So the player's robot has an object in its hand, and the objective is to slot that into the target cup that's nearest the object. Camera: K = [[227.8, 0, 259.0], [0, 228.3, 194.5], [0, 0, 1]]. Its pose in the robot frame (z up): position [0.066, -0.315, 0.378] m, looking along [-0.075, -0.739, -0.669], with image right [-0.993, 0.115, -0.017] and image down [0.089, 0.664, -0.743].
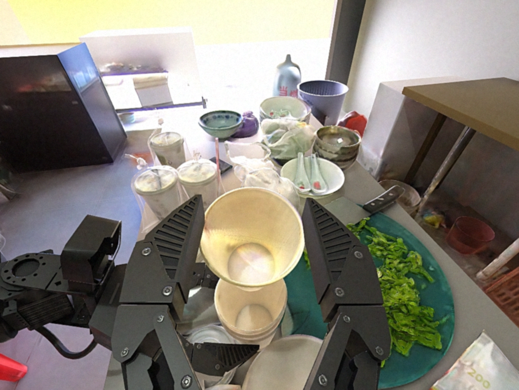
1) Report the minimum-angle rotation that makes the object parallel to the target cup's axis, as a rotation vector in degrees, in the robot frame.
[16, 1, 0]
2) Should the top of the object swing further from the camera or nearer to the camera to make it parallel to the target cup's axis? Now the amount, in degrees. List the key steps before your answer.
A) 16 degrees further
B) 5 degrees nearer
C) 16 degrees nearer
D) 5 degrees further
Bottom at [251, 266]
50 mm back along its center line: [251, 251]
If it were straight, that would be at [248, 238]
The difference has a component of 12.1 px nearer to the camera
At about 0.88 px/mm, that's 12.1 / 0.88 = 13.8 mm
Its top leans asin(13.8 / 50) = 16° that way, so its bottom points further from the camera
Answer: A
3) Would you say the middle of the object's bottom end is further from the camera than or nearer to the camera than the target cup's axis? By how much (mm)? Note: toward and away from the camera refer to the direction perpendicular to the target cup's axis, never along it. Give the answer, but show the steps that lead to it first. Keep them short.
Bottom at [251, 266], target cup at [250, 292]
Gap along the axis ≈ 16.8 mm
Pushed straight in, it lands at [251, 274]
Its miss has a component of 17.8 px further from the camera
Scale that way ≈ 0.84 px/mm
Offset = 17.8 / 0.84 = 21.2 mm
Answer: Further, 21.2 mm
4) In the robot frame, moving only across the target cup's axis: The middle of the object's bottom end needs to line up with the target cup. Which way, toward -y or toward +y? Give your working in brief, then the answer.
Move to the right ≈ -2.7 mm, along [-1.00, 0.01, 0.00]
Move further from the camera ≈ -21.1 mm, along [-0.01, -1.00, 0.00]
y: -2.7 × 0.01 + -21.1 × -1.0 = 21.1 mm
Answer: +y
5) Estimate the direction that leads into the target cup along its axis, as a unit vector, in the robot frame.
[0.00, 0.00, -1.00]
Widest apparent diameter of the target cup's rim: 70 px
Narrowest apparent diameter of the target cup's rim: 67 px
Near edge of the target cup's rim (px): [253, 330]
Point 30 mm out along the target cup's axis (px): [249, 278]
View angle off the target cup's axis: 25 degrees
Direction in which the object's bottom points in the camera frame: [-0.04, 0.53, 0.85]
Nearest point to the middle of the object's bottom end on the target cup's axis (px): [250, 284]
